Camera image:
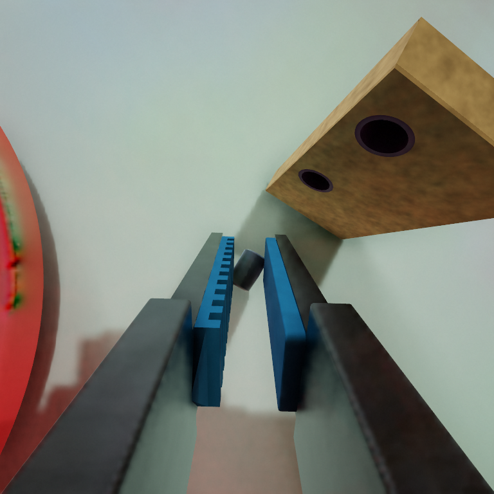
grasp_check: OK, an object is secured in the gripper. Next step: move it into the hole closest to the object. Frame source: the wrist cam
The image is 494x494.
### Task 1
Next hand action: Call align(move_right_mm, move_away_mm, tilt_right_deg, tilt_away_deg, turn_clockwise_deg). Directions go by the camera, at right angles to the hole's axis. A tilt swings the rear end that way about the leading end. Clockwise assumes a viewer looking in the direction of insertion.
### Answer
align(5.3, -5.9, 1, 0, 0)
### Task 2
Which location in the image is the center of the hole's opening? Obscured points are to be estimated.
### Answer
(315, 181)
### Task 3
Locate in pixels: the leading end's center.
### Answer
(256, 254)
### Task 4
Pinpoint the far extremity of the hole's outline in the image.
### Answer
(311, 187)
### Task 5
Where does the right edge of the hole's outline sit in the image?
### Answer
(329, 188)
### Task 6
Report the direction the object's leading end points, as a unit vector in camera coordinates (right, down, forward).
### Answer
[0.50, -0.85, 0.14]
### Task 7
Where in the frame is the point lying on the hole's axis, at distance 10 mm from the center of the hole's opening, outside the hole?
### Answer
(301, 206)
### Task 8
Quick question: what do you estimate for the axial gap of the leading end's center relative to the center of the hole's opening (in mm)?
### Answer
29.6 mm
